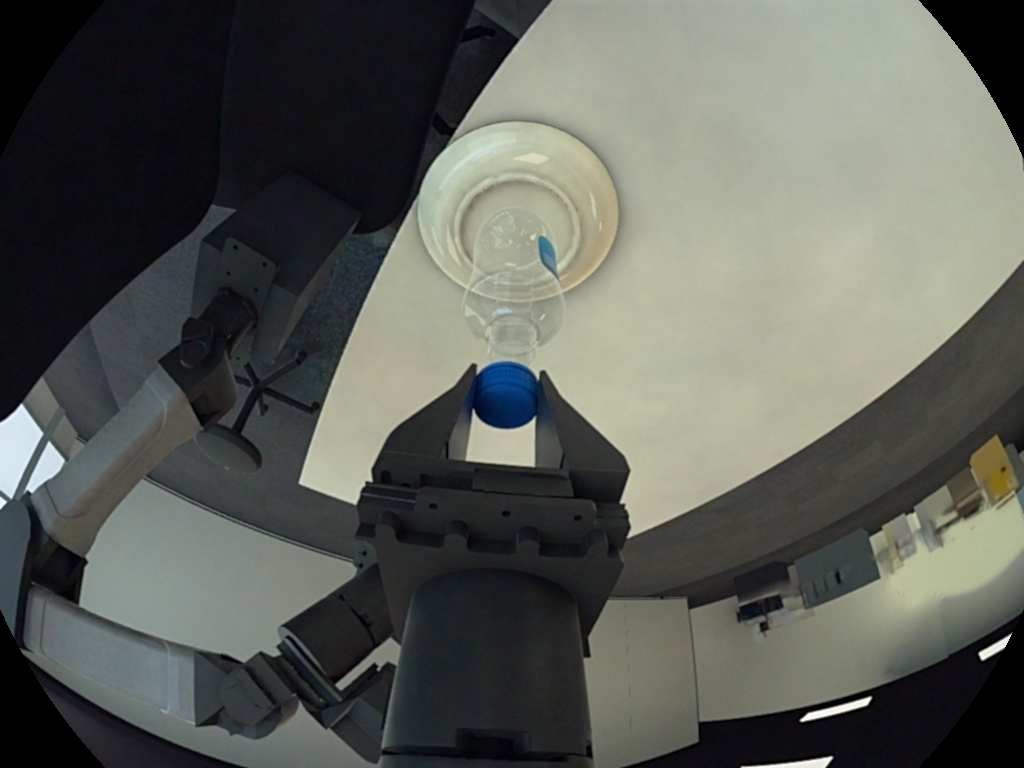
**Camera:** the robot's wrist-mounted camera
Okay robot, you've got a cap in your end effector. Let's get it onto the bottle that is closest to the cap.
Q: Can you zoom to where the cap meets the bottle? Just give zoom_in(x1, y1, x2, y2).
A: zoom_in(430, 300, 560, 430)
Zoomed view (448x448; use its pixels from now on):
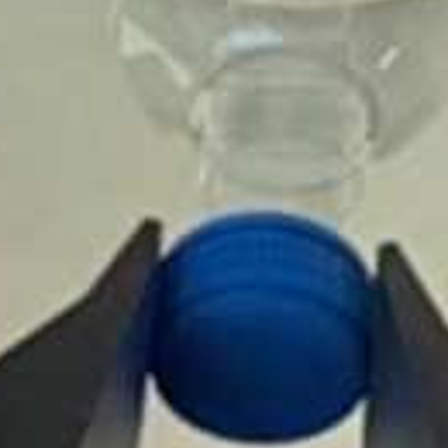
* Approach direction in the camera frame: [0.02, -0.74, 0.67]
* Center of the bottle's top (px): (282,193)
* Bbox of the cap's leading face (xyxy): [153, 209, 374, 370]

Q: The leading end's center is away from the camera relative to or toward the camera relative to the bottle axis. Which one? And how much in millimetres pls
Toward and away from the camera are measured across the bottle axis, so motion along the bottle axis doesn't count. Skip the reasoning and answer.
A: 1.7 mm toward

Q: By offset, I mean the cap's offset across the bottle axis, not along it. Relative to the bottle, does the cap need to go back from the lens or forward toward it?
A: Back from the lens, 1.7 mm.

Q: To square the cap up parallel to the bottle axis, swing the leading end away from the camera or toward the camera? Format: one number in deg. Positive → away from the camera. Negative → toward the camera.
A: -4

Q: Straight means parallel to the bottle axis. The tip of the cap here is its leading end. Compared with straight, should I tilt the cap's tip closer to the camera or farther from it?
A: Closer to the camera.
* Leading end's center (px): (263,294)
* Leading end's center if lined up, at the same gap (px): (279,302)
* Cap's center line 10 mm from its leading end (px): (261,344)

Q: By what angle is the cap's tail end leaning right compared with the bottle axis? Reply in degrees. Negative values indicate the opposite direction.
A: 0
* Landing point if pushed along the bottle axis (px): (268,184)
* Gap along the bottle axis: 23.0 mm
